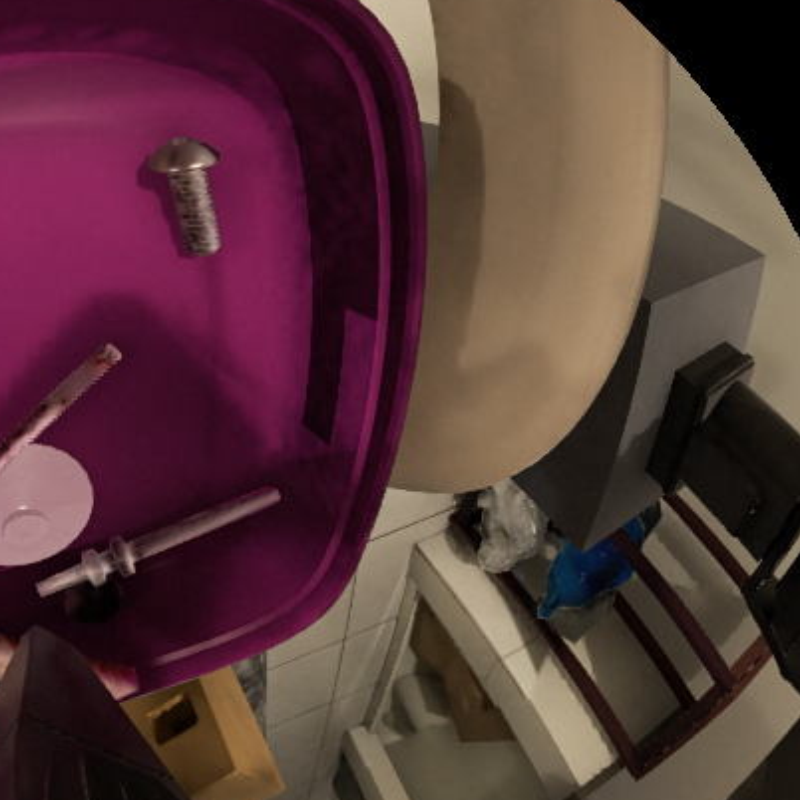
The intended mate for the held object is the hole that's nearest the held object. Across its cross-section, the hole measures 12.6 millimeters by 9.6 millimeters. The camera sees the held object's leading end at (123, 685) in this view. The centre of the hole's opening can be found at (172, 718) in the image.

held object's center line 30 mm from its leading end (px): (19, 664)
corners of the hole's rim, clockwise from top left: (146, 714), (186, 689), (199, 722), (157, 747)
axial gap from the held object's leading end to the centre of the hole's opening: 21.8 mm
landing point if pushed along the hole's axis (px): (175, 711)
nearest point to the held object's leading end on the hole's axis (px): (119, 693)
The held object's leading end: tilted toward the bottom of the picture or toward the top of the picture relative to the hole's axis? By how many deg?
up, 9 deg
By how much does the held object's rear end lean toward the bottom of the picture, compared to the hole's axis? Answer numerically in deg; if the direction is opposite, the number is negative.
+9
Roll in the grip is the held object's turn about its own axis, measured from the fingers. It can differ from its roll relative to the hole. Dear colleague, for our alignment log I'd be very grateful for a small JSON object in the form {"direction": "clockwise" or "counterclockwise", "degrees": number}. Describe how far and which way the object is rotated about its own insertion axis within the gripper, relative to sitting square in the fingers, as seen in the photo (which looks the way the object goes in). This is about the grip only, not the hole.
{"direction": "clockwise", "degrees": 14}
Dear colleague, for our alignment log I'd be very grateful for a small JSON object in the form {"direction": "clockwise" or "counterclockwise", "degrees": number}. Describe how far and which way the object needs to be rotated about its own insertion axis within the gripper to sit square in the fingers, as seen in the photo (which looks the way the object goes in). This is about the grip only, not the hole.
{"direction": "counterclockwise", "degrees": 14}
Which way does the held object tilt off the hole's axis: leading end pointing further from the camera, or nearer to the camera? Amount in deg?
further, 4 deg
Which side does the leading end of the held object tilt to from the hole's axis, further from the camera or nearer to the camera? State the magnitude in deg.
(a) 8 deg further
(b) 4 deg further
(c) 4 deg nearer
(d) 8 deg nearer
b
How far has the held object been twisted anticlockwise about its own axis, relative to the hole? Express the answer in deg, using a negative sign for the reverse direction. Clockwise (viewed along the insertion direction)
-11
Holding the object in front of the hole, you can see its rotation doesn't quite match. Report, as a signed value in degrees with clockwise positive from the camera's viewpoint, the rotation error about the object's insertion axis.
+11 degrees
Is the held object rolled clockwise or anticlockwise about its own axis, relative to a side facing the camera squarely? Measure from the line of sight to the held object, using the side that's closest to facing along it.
anticlockwise
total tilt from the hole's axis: 10 deg
